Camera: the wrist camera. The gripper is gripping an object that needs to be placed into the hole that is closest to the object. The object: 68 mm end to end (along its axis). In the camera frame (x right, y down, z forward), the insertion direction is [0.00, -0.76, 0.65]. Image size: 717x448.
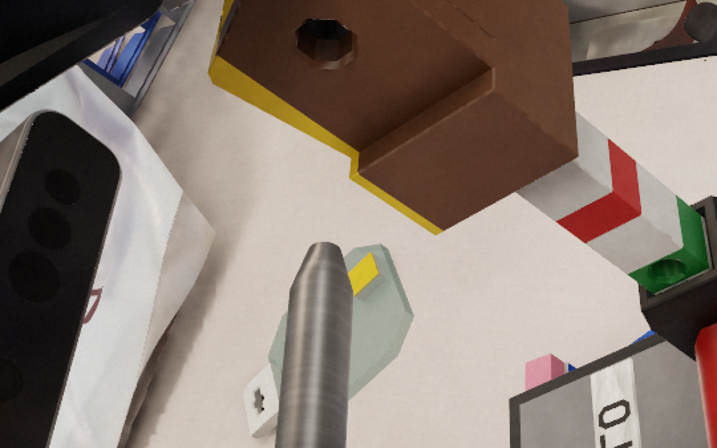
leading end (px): (325, 249)
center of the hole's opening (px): (323, 44)
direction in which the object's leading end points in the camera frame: [-0.02, -0.76, 0.65]
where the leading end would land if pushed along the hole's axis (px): (346, 44)
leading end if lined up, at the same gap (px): (297, 249)
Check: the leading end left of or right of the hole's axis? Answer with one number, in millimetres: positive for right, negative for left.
3
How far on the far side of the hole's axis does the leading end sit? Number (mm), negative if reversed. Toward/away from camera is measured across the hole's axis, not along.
-1
